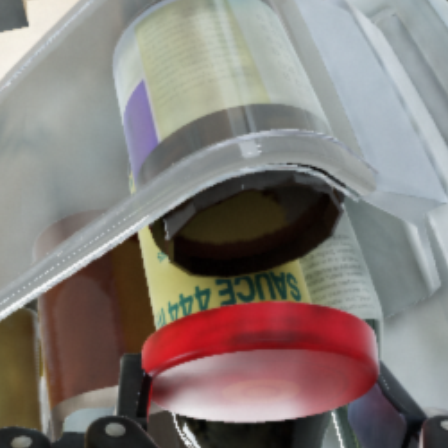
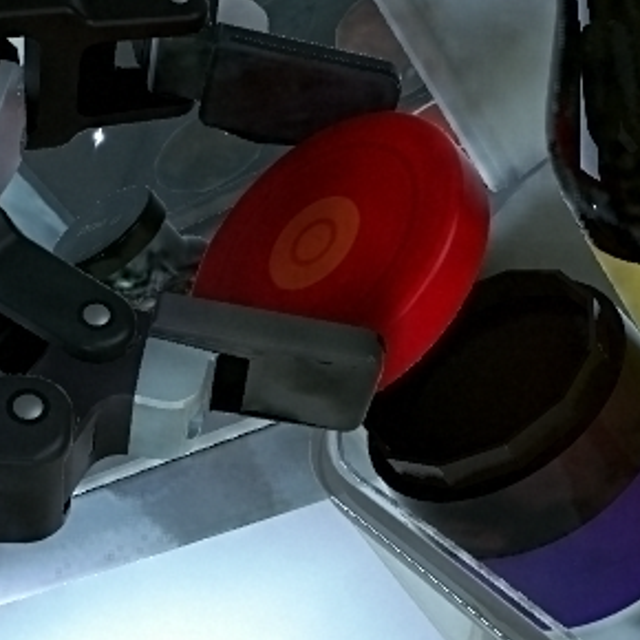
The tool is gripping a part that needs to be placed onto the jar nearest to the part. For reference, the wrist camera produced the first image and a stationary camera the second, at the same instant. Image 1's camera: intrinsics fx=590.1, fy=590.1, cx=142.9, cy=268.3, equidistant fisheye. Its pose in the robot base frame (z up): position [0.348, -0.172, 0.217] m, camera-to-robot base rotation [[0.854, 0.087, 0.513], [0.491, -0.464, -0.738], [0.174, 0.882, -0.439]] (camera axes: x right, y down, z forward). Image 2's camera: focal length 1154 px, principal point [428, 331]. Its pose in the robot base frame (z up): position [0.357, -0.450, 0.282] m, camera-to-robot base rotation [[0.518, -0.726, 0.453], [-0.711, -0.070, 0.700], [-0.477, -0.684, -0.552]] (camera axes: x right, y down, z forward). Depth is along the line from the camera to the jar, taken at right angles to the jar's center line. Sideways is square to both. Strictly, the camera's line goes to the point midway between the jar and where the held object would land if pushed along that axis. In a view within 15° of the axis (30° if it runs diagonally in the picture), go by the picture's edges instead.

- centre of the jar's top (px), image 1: [257, 237]
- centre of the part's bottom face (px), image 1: [259, 353]
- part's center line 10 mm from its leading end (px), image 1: [260, 388]
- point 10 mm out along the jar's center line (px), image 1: [265, 265]
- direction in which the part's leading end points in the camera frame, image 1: [0.03, -0.86, 0.50]
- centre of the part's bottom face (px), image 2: [348, 274]
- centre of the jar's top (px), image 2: [474, 360]
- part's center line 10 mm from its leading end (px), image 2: [316, 245]
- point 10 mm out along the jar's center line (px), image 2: [453, 328]
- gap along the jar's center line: 39 mm
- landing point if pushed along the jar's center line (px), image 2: [442, 404]
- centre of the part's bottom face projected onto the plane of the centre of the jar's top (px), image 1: [226, 231]
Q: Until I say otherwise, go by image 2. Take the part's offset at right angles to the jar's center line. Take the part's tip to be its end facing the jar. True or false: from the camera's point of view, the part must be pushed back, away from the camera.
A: True
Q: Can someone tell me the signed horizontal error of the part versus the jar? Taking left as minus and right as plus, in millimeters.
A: -11 mm
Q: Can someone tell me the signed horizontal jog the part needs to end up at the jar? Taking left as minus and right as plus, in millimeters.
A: +11 mm
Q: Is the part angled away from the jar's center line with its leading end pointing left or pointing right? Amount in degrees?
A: right, 9 degrees
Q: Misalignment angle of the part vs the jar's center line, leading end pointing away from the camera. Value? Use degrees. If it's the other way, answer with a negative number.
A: 9
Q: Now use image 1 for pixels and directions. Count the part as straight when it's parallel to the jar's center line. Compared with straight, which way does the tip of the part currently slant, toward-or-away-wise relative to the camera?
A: Away from the camera
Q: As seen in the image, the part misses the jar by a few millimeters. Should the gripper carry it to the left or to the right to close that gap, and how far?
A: To the right, 8 mm
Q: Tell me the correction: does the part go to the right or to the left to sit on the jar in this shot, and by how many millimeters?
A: To the right, 8 millimeters
